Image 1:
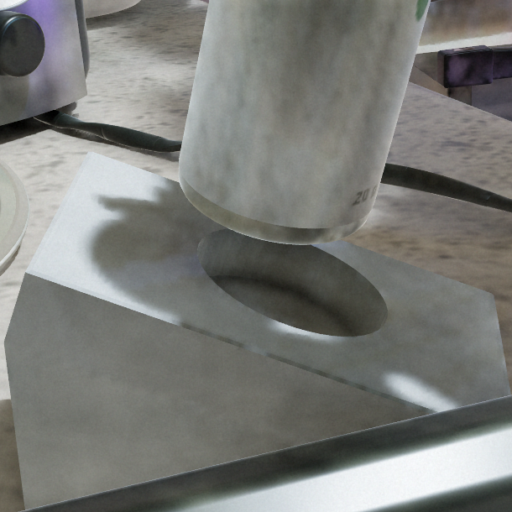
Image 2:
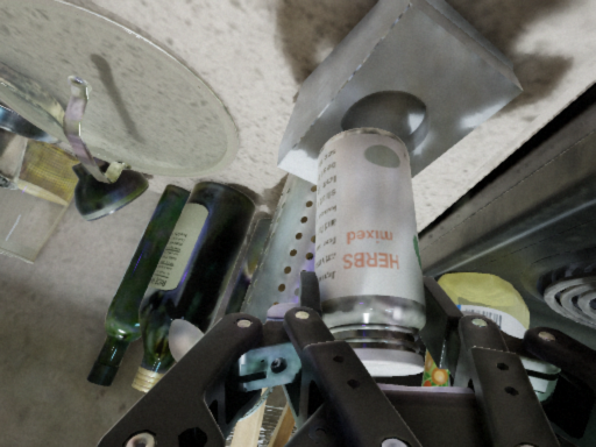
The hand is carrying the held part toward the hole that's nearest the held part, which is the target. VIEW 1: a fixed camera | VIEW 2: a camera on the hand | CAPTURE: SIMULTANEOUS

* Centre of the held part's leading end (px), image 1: (271, 201)
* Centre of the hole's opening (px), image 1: (293, 279)

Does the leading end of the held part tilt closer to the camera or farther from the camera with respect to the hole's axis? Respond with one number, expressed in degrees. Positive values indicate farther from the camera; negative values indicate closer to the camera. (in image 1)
5

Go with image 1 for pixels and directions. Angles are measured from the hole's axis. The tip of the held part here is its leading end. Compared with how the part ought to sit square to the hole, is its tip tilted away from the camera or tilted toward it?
Away from the camera
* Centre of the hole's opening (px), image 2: (384, 129)
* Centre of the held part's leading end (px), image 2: (362, 154)
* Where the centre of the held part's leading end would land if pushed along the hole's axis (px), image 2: (360, 136)

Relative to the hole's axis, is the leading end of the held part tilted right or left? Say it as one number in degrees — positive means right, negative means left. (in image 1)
7
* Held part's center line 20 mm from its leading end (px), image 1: (289, 123)
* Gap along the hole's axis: 13.8 mm
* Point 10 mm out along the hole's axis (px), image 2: (385, 142)
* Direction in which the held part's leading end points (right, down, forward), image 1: [-0.18, 0.83, 0.53]

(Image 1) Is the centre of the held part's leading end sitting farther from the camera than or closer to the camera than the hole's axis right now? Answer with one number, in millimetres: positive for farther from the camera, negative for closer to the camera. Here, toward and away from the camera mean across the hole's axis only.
6.1

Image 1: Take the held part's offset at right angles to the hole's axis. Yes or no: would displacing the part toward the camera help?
Yes
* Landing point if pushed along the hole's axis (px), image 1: (252, 252)

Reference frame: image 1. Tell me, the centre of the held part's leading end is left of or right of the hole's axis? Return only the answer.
Left

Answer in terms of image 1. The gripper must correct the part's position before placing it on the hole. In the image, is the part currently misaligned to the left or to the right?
To the left
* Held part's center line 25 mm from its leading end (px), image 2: (363, 195)
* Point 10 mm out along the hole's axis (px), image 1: (308, 243)

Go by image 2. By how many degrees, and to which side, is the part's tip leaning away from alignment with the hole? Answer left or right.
2 degrees, right

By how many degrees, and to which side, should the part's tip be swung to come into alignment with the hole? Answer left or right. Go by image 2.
2 degrees, left
